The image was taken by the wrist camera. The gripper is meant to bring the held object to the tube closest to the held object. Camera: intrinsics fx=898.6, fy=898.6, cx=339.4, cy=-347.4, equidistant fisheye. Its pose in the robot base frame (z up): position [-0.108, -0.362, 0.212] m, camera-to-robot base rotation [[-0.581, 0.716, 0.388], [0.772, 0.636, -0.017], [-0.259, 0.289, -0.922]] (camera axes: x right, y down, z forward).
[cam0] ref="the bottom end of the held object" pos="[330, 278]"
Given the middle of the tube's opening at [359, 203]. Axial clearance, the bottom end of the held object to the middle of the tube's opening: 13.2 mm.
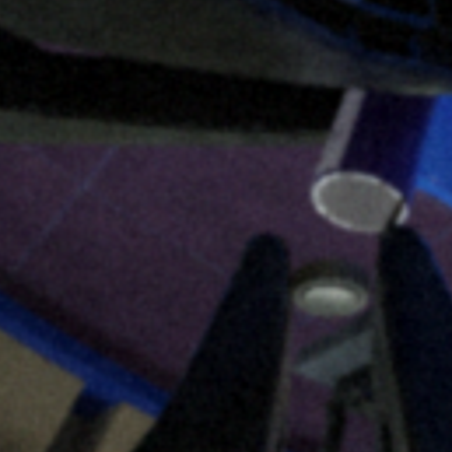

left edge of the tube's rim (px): [318, 190]
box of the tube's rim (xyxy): [318, 176, 401, 228]
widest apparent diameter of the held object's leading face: 77 px
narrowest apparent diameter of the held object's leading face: 40 px
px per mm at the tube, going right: 8.0
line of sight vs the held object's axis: 55°
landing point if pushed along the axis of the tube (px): [359, 196]
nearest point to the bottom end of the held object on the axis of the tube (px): [331, 284]
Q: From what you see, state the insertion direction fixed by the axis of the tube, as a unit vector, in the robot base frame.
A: [0.00, 0.00, -1.00]
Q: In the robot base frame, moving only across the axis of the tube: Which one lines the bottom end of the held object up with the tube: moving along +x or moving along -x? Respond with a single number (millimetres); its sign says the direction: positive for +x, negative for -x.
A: 1.2
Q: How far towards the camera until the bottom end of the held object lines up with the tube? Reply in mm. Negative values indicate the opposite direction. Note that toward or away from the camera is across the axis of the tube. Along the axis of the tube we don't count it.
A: -1.5
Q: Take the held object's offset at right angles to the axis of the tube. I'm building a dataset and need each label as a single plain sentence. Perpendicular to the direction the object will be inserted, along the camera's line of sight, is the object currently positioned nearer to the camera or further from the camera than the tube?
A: It is positioned nearer to the camera.
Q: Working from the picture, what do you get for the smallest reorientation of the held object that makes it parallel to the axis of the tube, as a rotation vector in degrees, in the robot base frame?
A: [11, 10, 0]
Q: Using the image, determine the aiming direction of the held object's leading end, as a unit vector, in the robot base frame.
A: [0.18, -0.18, -0.97]
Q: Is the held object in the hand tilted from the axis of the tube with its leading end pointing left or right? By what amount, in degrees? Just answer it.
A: 14° left
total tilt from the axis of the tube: 15°
